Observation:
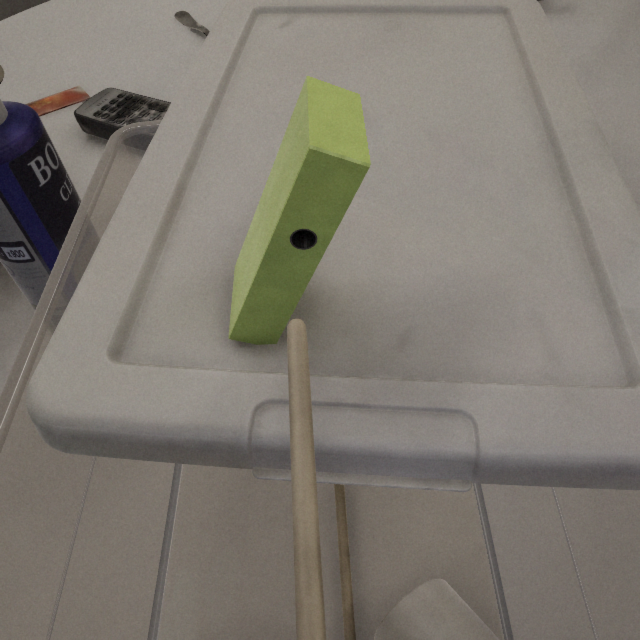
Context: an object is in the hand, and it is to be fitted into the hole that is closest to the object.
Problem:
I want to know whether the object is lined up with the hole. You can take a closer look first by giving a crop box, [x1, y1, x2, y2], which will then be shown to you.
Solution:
[110, 170, 390, 450]
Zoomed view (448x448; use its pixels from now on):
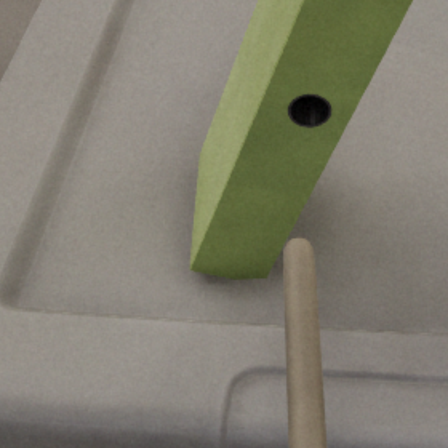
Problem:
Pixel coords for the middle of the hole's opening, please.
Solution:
[309, 111]
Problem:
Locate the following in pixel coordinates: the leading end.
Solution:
[298, 244]
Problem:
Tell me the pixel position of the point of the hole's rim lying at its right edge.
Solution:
[329, 110]
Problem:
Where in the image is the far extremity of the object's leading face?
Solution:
[298, 253]
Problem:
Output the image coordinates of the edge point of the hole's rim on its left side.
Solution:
[290, 111]
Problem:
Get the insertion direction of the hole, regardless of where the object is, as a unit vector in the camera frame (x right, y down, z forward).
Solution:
[-0.03, -0.76, 0.65]
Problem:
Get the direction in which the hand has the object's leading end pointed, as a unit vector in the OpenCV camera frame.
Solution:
[-0.06, -0.80, 0.60]
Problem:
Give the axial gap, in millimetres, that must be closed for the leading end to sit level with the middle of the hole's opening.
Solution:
28 mm
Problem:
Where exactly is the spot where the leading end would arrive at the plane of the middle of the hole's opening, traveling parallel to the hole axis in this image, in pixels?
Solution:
[297, 111]
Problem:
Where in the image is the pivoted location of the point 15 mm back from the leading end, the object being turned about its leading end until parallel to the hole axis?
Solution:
[299, 332]
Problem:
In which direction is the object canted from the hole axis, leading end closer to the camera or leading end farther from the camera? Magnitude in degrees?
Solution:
3° closer
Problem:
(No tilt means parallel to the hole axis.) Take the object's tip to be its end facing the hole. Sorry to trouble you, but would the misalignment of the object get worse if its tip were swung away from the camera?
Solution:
No
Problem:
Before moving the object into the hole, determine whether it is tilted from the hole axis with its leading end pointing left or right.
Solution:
Left
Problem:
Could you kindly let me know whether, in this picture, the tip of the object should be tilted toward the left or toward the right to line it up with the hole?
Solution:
The tip should be tilted toward the right.
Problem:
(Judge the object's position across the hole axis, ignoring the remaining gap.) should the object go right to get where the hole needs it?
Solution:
yes
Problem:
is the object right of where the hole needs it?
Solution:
no
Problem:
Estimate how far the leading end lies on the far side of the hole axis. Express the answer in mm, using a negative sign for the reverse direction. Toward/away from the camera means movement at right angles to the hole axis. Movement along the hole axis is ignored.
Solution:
0
